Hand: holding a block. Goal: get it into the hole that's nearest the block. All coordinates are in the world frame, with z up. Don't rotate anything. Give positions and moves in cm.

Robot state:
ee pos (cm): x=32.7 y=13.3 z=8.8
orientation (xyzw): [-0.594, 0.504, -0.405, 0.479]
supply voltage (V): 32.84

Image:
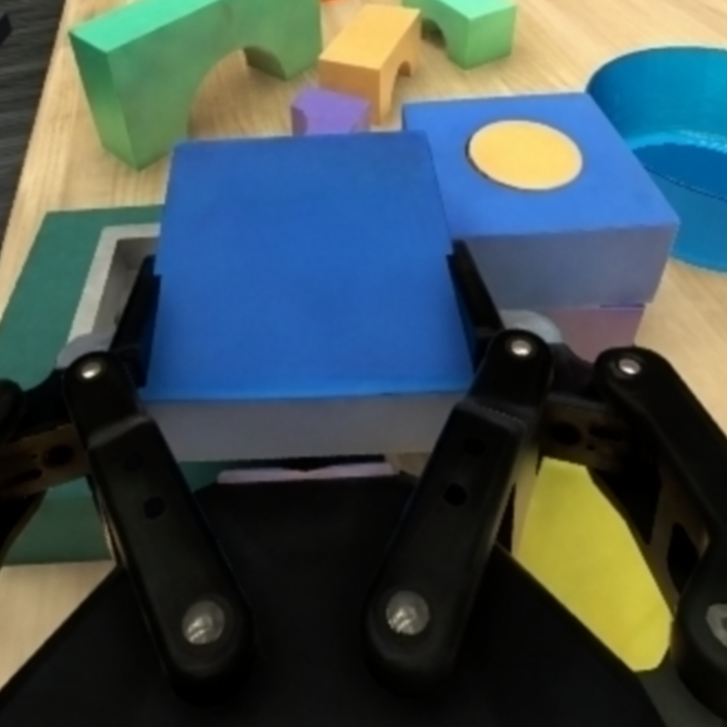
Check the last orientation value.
[-0.594, 0.504, -0.405, 0.479]
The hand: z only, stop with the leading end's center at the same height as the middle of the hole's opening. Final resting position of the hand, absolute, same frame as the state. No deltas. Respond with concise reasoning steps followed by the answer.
Now at x=32.7 y=13.3 z=8.8
Move by x=0.0 y=0.0 z=-2.7
x: 32.7 + 0.0 = 32.7
y: 13.3 + 0.0 = 13.3
z: 8.8 - 2.7 = 6.1
So: x=32.7 y=13.3 z=6.1
